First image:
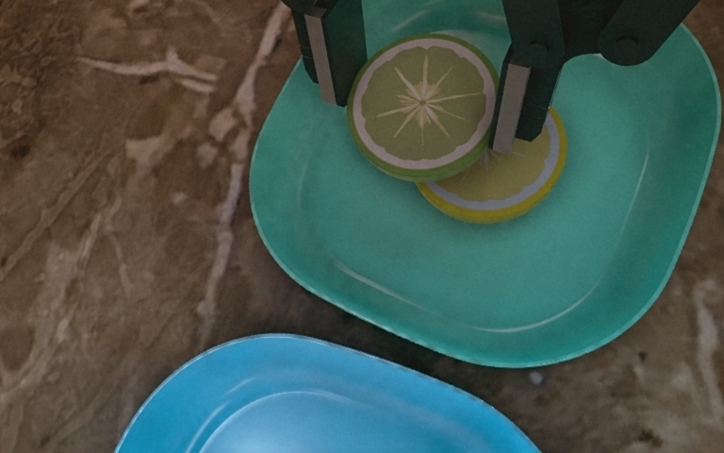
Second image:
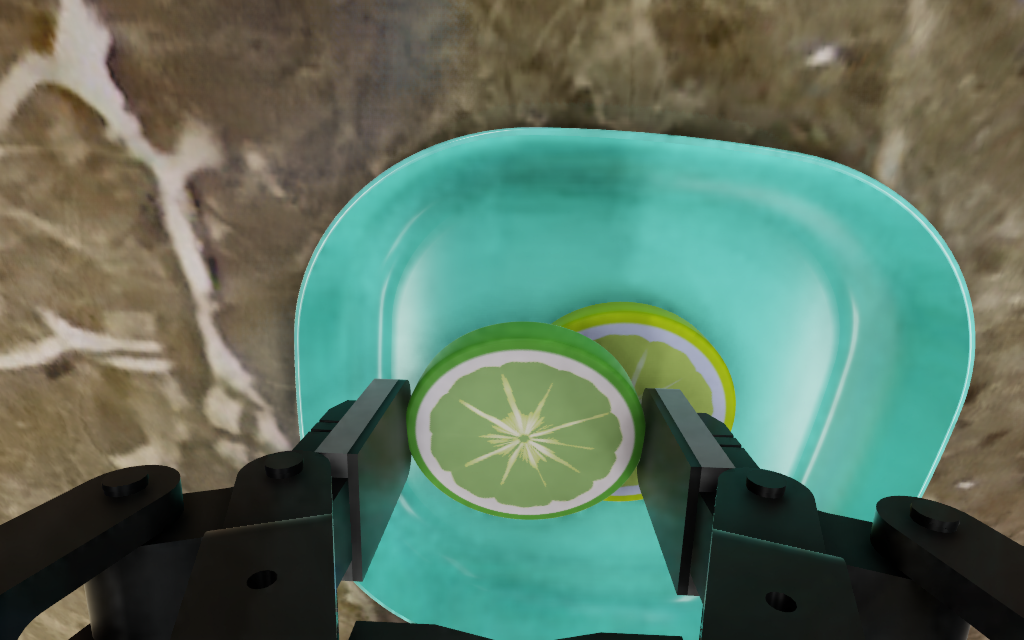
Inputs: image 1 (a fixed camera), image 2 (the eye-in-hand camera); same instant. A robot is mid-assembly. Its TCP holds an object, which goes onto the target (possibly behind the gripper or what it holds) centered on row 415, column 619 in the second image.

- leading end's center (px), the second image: (525, 413)
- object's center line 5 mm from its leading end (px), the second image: (524, 428)
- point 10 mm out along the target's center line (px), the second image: (623, 442)
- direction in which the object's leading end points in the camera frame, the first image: [0.22, 0.25, 0.94]
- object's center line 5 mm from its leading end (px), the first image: (423, 107)
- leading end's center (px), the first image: (425, 113)
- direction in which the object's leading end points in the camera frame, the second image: [0.06, -0.52, 0.85]

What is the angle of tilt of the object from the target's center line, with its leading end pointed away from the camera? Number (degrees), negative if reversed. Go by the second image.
-6.0

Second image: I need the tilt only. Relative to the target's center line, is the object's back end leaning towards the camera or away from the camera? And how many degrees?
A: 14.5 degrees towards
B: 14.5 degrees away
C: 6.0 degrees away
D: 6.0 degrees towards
C
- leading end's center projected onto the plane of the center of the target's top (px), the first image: (426, 121)
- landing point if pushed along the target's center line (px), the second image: (526, 400)

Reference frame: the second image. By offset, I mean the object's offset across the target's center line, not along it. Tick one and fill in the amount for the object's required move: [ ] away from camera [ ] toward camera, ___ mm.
Away from camera, 5 mm
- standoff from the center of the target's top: 5 mm
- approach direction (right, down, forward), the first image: [0.20, 0.35, 0.92]

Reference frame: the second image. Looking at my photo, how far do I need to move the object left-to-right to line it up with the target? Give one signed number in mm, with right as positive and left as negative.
+21 mm

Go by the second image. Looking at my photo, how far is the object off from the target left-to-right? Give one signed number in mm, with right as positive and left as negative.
-21 mm
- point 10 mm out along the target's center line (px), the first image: (484, 128)
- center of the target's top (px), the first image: (484, 143)

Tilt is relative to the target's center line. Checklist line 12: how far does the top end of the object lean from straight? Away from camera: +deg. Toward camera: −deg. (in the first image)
-5.9°
